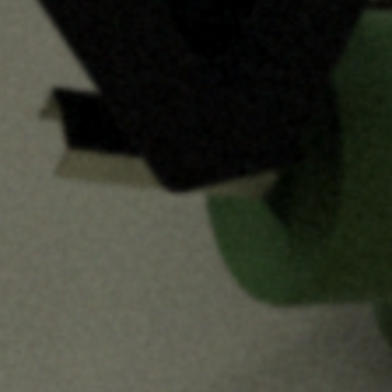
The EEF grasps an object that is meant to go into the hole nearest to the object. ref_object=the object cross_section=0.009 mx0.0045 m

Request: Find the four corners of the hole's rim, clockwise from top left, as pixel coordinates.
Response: (253, 89), (306, 154), (284, 228), (233, 162)

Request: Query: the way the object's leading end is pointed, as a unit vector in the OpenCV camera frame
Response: [0.84, 0.06, 0.53]

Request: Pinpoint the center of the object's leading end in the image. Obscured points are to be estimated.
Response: (261, 156)

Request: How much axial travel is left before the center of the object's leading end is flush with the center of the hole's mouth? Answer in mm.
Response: 3 mm

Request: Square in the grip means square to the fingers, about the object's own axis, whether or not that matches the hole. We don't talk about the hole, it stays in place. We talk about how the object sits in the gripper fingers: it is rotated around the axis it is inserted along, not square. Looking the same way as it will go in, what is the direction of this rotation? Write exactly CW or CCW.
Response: CW

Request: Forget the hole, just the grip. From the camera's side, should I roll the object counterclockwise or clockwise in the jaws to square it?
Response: counterclockwise

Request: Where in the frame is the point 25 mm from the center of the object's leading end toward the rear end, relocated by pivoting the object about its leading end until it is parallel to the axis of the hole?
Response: (53, 157)

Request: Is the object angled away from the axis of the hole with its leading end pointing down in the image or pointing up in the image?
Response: down

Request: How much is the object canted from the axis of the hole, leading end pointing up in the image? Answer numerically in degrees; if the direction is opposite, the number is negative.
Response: -6.1

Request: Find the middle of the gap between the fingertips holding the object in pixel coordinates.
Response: (210, 147)

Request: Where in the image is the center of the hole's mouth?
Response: (269, 158)

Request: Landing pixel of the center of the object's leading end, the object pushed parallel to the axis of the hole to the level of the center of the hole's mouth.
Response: (281, 156)
